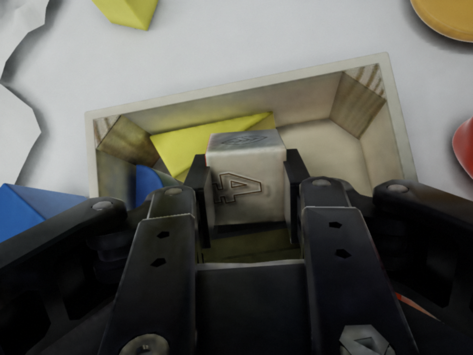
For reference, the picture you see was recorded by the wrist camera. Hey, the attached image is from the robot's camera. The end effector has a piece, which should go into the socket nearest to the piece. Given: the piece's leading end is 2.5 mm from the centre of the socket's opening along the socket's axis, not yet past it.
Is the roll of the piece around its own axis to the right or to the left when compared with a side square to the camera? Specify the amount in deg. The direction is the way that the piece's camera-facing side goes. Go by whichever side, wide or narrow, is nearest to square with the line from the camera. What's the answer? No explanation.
right, 1 degree
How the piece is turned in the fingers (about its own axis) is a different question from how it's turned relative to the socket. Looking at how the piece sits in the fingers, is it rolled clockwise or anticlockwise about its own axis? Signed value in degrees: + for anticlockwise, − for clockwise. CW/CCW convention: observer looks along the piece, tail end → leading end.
1
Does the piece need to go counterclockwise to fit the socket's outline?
No
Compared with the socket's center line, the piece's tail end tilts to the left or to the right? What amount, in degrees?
right, 9 degrees
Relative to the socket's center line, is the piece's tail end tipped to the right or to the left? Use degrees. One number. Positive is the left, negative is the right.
-9
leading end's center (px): [248, 206]
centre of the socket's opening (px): [256, 207]
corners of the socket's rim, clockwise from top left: [223, 196], [289, 184], [297, 221], [216, 234]
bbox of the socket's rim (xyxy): [216, 184, 297, 234]
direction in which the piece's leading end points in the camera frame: [0.07, 0.93, 0.37]
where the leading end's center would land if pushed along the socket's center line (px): [249, 211]
